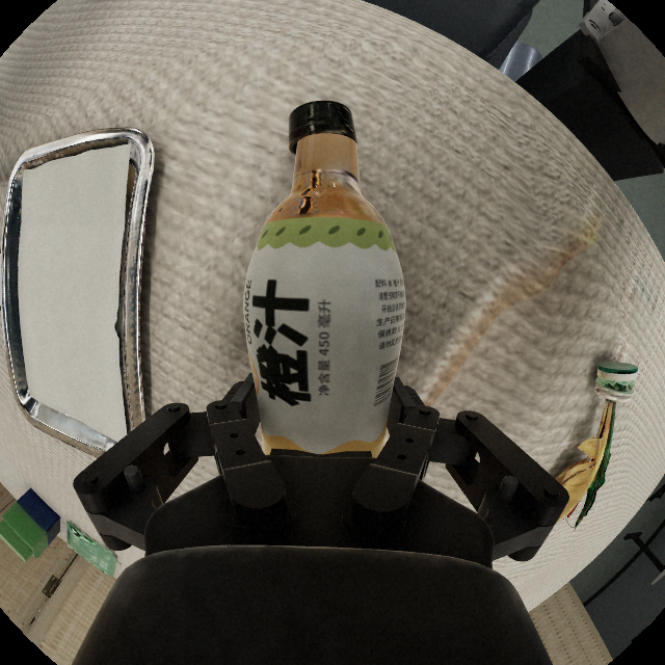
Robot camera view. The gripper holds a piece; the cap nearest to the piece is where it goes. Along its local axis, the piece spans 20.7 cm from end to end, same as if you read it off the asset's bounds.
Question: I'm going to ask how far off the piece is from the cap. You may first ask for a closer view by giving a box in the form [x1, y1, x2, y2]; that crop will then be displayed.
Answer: [140, 60, 470, 390]
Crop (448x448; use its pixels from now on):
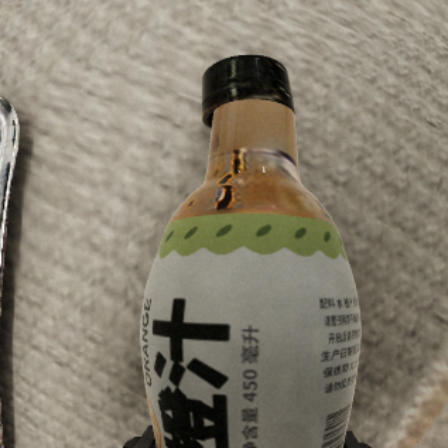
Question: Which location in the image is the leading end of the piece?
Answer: (253,115)
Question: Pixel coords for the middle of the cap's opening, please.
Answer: (248,118)
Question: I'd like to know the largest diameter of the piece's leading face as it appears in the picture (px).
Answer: 81
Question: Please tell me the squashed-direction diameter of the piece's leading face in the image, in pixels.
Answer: 30
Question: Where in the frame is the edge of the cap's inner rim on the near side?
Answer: (246,101)
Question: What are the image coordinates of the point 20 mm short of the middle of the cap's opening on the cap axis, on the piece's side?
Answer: (253,171)
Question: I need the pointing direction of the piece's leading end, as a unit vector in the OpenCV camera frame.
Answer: [0.01, -0.97, -0.23]
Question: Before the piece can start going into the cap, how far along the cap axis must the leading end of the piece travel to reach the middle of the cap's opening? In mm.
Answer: 2 mm
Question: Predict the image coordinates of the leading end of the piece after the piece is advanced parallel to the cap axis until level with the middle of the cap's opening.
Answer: (253,110)
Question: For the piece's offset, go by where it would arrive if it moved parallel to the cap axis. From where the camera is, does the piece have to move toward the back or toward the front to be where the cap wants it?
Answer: back
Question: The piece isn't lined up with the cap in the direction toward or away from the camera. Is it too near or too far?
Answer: Too near
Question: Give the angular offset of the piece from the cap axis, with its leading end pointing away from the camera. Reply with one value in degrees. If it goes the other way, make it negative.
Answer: 1
